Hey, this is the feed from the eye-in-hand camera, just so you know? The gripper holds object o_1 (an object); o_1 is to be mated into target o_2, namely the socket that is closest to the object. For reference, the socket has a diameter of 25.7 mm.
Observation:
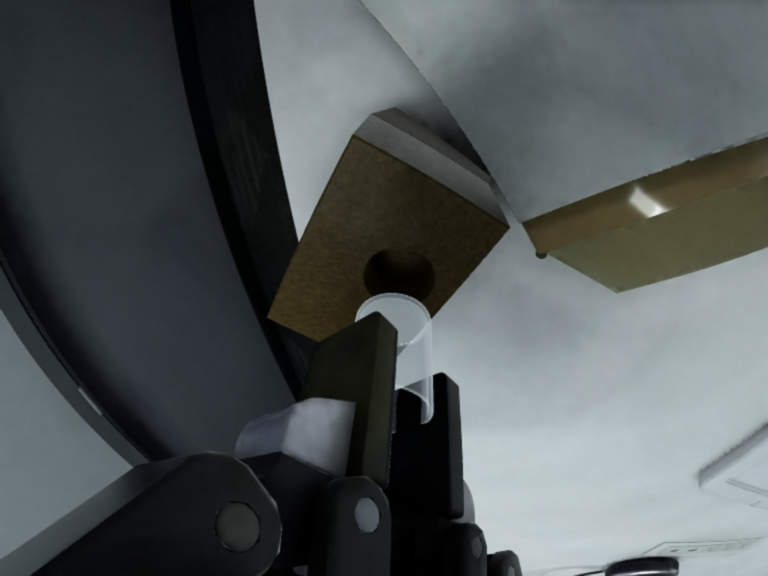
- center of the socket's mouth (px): (399, 278)
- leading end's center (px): (393, 320)
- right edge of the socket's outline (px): (435, 282)
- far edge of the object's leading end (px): (391, 345)
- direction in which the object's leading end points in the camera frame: [0.09, -0.61, 0.78]
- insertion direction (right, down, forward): [0.09, -0.60, 0.79]
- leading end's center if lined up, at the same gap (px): (394, 325)
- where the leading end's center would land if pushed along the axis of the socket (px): (398, 273)
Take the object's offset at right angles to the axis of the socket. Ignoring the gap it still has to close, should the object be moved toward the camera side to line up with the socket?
No
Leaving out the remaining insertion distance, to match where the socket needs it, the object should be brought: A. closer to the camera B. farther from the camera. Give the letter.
B
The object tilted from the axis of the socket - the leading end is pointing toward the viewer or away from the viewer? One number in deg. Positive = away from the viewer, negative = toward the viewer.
-1
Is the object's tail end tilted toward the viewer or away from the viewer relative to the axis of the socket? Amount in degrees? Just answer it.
1 deg away
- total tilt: 1 deg
